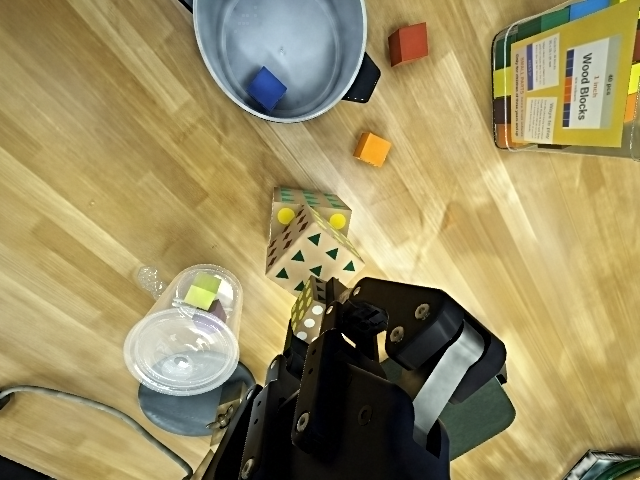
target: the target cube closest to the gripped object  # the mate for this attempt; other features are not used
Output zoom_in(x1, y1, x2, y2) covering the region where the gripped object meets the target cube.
zoom_in(230, 170, 440, 380)
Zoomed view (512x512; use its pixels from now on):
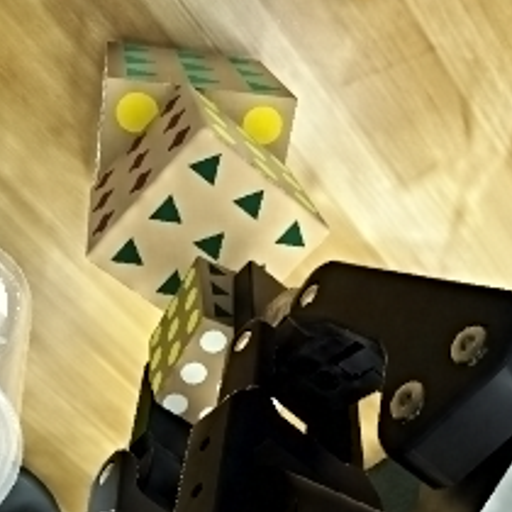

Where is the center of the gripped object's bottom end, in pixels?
(220, 317)

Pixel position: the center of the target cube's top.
(211, 245)

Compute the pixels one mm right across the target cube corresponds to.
3.3

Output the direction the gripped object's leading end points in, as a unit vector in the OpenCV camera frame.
[-0.08, -0.37, 0.93]

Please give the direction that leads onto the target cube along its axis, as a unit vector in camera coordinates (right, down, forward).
[-0.15, -0.35, 0.92]

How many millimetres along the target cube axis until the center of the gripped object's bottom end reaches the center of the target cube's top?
21.7 mm

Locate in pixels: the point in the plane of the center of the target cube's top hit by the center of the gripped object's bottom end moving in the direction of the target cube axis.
(209, 278)

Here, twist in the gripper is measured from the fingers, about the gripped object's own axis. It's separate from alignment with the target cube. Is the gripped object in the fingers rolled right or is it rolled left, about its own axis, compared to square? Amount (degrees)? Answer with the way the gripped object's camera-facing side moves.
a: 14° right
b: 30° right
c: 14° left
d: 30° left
c

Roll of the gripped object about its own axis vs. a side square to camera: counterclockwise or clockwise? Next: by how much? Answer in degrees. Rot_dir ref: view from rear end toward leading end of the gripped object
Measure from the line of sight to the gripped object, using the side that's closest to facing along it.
Clockwise, 35°

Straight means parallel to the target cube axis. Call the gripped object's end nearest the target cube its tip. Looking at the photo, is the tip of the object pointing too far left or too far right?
It's pointing too far right.

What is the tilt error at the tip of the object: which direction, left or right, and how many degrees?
Right, 4°

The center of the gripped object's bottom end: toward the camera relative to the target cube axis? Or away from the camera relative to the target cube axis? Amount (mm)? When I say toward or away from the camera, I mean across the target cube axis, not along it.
Away, 10.7 mm

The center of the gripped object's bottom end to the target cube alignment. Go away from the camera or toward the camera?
Toward

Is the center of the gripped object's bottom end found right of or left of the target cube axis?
Left

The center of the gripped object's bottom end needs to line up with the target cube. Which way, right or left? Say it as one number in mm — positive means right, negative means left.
3.3

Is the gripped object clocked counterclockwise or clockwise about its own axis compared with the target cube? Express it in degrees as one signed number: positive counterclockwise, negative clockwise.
15

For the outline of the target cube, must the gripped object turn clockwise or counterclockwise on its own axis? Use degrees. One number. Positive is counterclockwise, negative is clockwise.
-15
